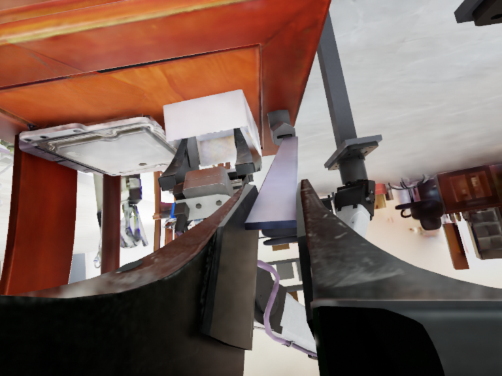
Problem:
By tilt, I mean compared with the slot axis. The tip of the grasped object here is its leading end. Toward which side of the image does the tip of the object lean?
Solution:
Right

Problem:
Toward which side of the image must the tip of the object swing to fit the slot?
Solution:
Left

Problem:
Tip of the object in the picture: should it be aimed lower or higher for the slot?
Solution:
higher

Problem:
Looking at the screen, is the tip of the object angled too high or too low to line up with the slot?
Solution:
Too low

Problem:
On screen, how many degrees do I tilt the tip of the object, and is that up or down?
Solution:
3°, up

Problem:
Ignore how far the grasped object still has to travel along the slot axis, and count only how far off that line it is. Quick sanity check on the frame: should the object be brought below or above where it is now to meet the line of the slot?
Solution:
Above

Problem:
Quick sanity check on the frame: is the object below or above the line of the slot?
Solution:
Below

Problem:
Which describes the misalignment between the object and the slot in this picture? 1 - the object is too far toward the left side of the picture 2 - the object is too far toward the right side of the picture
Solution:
2
